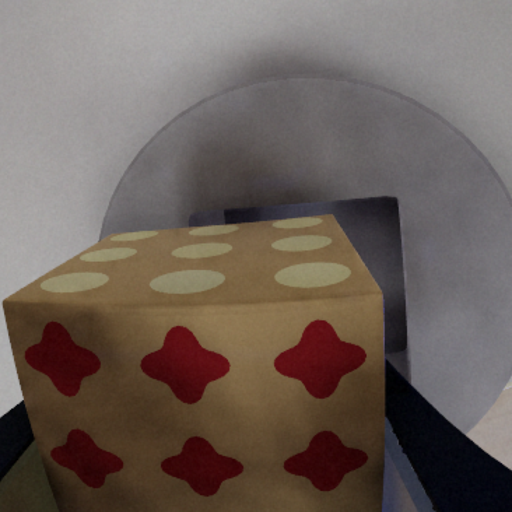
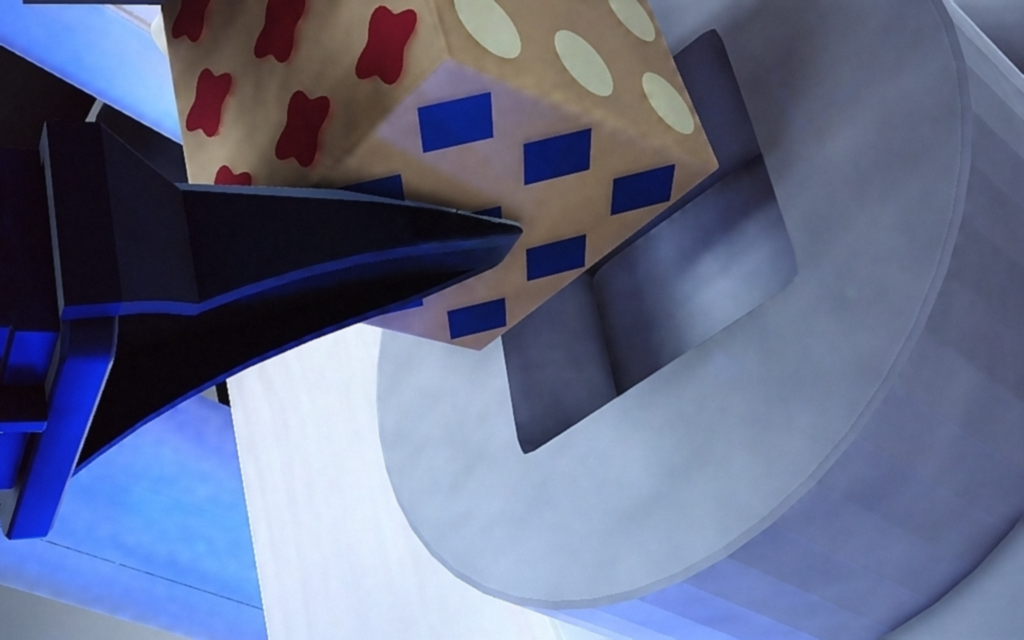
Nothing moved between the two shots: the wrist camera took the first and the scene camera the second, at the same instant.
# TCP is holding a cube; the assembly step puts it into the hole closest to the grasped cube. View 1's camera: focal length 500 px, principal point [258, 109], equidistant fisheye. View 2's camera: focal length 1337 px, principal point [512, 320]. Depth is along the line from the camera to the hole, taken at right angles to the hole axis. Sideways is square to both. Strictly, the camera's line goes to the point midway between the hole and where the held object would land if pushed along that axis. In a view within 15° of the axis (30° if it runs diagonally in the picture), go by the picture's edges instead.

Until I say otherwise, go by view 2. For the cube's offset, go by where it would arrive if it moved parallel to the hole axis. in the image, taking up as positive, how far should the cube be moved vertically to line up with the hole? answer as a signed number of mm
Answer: -7.9 mm
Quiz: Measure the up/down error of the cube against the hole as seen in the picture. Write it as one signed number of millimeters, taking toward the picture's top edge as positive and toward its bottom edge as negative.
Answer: +7.9 mm
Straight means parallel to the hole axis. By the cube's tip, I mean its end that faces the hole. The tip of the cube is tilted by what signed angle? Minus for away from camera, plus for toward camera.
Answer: -9°
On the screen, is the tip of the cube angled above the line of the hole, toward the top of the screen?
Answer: Yes
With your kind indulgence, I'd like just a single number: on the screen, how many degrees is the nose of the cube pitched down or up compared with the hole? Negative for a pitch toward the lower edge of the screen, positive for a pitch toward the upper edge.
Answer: +9°
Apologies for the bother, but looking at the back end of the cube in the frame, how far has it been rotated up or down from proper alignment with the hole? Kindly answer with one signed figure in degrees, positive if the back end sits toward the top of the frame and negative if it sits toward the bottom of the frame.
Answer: -9°
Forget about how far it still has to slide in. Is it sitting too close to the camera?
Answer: No
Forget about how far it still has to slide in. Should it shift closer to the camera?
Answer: Yes
